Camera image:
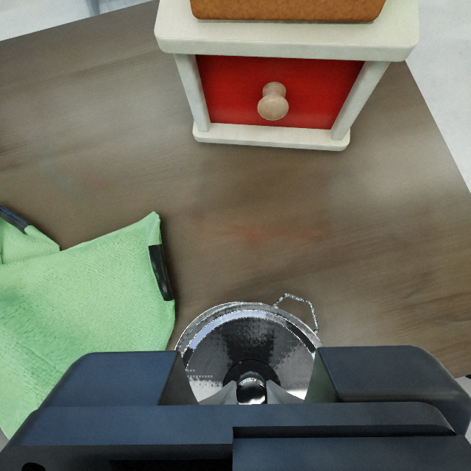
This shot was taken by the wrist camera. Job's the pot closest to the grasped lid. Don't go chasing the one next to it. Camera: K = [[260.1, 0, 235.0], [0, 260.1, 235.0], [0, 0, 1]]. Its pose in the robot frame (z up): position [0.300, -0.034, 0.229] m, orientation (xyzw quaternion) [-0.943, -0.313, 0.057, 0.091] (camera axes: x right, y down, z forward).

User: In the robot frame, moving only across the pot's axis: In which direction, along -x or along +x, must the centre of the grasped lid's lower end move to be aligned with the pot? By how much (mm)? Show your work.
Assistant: Move right ≈ -8.3 mm, along [0.83, 0.55, 0.00]
Move farther from the camera ≈ 2.0 mm, along [0.55, -0.83, 0.00]
x: -8.3 × 0.83 + 2.0 × 0.55 = -5.8 mm
Answer: 5.8 mm -x

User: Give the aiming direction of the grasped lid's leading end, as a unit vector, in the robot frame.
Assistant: [0.06, -0.08, -1.00]

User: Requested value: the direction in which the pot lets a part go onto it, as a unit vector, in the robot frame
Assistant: [0.00, 0.00, -1.00]

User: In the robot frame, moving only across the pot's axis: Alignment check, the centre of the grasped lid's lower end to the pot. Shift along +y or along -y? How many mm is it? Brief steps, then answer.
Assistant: Move right ≈ -8.3 mm, along [0.83, 0.55, 0.00]
Move farther from the camera ≈ 2.0 mm, along [0.55, -0.83, 0.00]
y: -8.3 × 0.55 + 2.0 × -0.83 = -6.2 mm
Answer: 6.2 mm -y

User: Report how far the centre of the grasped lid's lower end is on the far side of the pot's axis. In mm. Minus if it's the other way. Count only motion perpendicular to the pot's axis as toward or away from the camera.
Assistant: -2.0

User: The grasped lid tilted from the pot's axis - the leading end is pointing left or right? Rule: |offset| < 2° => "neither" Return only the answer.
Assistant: neither

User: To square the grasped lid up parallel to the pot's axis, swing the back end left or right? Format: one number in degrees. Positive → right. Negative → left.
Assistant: 0

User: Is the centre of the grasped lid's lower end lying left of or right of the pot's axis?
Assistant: Right

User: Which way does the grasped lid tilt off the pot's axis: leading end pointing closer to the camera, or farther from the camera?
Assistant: Farther

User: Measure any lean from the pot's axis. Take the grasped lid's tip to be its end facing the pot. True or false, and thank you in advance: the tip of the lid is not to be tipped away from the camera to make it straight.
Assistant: True
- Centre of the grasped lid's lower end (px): (251, 390)
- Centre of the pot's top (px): (239, 374)
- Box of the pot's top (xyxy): [169, 302, 309, 455]
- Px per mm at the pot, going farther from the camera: 1.5
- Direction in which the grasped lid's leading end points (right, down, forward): [0.05, 0.30, 0.95]
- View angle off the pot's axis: 16°
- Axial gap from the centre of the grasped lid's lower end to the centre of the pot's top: 34.4 mm
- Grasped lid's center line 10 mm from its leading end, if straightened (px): (251, 397)
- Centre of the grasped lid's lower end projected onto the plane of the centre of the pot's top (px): (251, 372)
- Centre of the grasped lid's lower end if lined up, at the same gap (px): (237, 393)
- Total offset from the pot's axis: 8.5 mm
